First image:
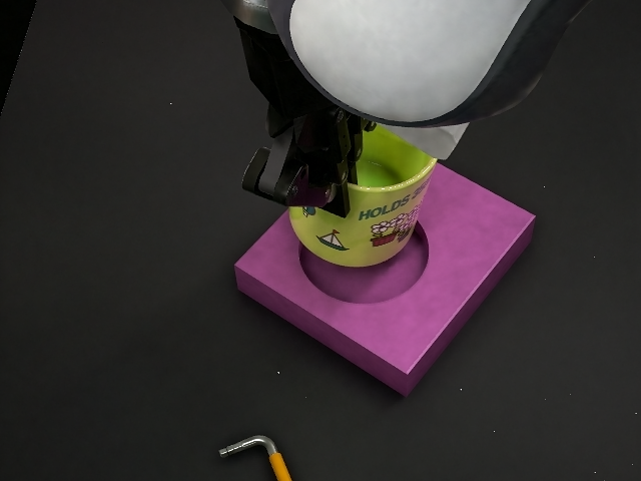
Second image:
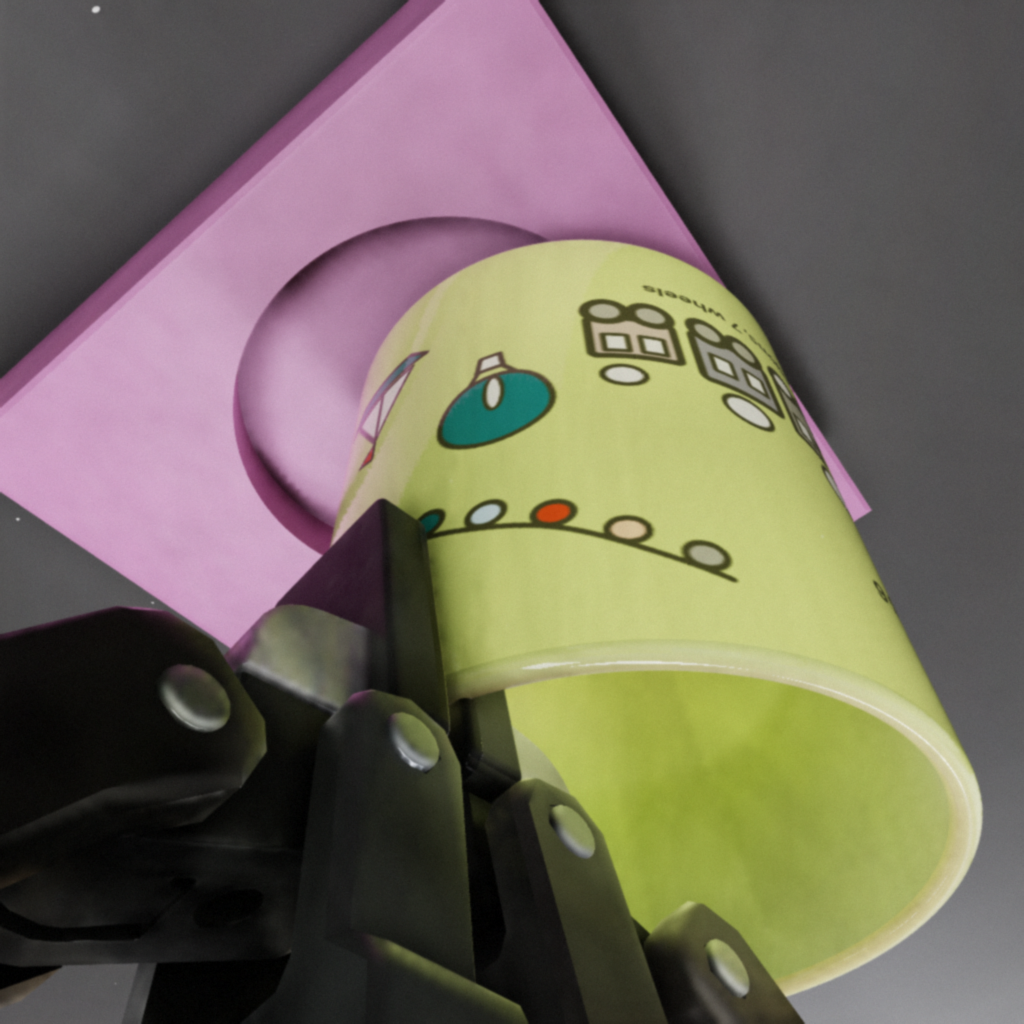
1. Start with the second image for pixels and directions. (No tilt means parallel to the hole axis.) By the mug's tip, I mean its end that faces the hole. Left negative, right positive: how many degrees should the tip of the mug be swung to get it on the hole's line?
-9°
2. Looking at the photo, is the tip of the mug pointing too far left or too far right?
It's pointing too far right.
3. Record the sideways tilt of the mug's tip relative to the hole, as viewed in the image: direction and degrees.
Right, 9°
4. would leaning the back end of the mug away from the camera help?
no
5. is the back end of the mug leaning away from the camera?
yes
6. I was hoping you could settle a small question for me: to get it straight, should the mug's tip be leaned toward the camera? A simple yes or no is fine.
No
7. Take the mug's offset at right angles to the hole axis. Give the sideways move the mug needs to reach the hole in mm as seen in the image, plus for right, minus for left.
-23.2 mm
